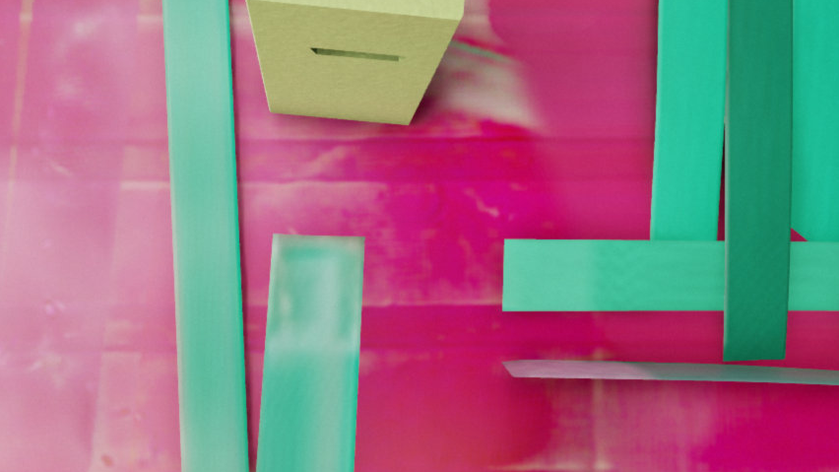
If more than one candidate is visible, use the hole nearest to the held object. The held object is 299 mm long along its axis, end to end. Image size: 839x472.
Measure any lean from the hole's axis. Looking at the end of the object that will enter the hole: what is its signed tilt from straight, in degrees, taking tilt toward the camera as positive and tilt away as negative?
-9°
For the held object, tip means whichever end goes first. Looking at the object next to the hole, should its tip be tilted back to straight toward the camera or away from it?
Its tip should be tilted back toward the camera.
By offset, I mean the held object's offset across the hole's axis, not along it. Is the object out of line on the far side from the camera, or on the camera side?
On the camera side, 6.2 mm.
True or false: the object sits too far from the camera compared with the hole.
False
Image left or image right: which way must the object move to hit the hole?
Image right
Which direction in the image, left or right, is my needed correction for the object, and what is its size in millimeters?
Right, 4.3 mm
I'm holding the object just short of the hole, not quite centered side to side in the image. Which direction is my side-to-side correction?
Rightward.
